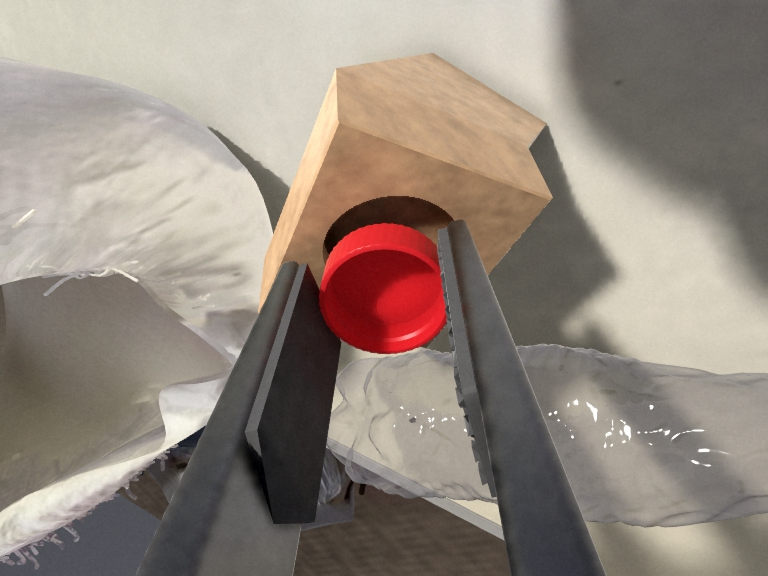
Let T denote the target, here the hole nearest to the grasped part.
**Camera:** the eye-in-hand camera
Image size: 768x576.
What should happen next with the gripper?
Swing the grasped part's tail end 4° right and 16° away from the camera, pivoting on its leading end. Move the grasped part 2 mm right. Then guide it straight in.
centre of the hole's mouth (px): (392, 252)
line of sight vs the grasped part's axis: 31°
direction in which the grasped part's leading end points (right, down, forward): [0.02, -0.54, 0.84]
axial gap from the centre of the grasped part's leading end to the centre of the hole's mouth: 9 mm
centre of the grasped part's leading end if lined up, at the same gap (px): (395, 276)
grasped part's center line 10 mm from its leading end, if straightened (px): (389, 308)
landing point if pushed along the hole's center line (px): (383, 252)
